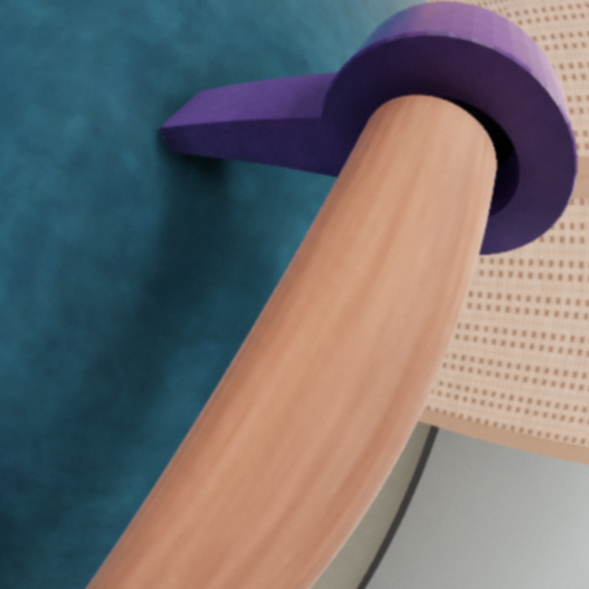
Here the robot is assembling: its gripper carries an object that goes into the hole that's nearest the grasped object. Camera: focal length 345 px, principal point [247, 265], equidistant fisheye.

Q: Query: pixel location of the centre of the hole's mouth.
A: [443, 166]
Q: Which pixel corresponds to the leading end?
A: [432, 145]
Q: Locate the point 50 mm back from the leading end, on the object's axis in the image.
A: [309, 418]
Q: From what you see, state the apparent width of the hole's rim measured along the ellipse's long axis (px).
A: 154 px
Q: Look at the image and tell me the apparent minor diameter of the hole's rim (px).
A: 119 px
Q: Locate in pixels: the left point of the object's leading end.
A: [371, 126]
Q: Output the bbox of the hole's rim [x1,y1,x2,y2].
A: [371, 96, 519, 222]
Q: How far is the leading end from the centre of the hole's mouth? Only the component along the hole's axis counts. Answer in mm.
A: 1.1 mm
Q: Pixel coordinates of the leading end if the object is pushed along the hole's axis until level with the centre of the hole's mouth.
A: [433, 142]
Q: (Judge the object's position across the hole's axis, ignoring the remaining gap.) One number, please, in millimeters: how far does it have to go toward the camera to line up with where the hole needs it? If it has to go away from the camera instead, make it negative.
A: -4.7 mm
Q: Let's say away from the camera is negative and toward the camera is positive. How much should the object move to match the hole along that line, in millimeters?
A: -4.7 mm
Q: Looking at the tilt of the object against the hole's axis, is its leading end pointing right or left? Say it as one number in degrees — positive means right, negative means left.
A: 0.7
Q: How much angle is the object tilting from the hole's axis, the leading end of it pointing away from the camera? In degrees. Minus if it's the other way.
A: -6.4
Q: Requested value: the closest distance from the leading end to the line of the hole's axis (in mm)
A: 5.7 mm
